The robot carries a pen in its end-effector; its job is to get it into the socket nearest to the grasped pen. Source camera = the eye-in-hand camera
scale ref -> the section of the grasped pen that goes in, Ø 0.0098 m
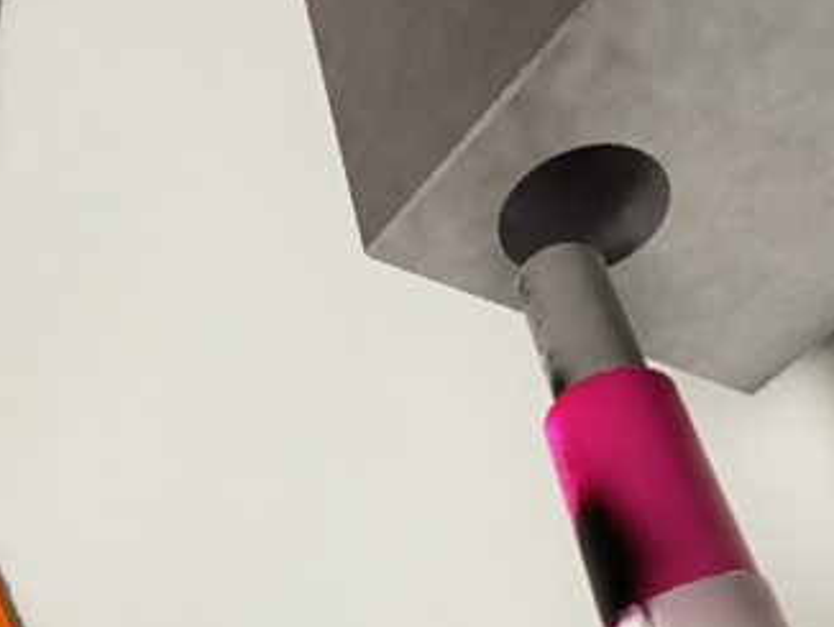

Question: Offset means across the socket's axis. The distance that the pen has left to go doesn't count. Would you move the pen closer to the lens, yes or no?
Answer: Yes
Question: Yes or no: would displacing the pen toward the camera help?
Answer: Yes
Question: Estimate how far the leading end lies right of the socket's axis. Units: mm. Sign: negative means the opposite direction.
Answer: -3.4
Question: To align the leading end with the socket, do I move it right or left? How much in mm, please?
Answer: 3.4 mm right
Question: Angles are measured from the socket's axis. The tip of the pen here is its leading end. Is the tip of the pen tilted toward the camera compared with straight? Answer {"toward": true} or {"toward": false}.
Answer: {"toward": false}
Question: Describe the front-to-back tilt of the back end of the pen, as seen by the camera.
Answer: Leaning toward the camera
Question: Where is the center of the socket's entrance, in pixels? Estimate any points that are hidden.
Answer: (586, 214)
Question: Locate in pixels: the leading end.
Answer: (558, 271)
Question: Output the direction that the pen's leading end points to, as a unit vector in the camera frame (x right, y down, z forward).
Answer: [-0.32, -0.75, 0.58]
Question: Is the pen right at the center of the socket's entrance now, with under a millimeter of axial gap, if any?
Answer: yes
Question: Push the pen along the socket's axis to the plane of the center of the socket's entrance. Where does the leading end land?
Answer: (558, 270)
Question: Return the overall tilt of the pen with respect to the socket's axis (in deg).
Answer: 2
